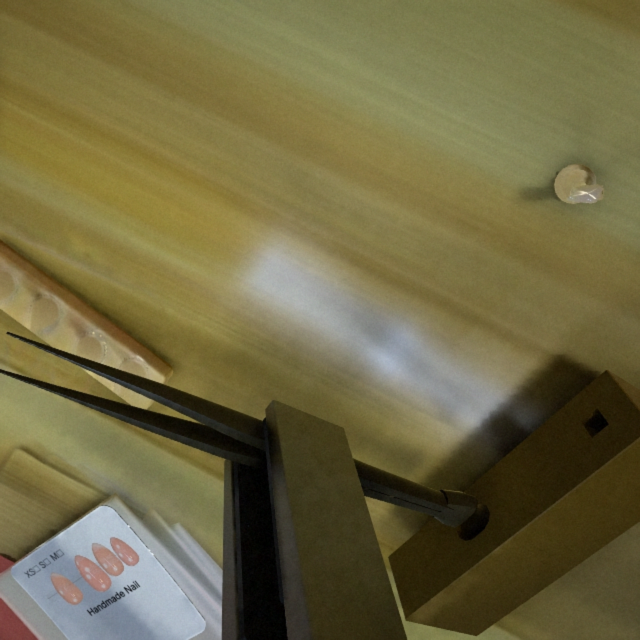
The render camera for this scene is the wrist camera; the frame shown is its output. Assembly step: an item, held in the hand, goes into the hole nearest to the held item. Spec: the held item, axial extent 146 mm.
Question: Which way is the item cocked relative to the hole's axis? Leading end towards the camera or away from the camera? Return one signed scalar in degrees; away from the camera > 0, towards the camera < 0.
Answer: -1
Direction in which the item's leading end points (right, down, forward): [0.81, 0.39, 0.45]
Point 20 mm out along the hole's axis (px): (430, 507)
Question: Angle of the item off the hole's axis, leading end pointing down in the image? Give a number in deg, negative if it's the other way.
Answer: 0
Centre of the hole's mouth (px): (473, 522)
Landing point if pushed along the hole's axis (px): (480, 517)
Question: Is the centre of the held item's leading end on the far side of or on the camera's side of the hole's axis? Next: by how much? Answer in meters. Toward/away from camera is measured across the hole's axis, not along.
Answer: 0.003 m to the camera's side
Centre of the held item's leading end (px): (466, 512)
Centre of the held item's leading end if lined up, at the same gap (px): (459, 517)
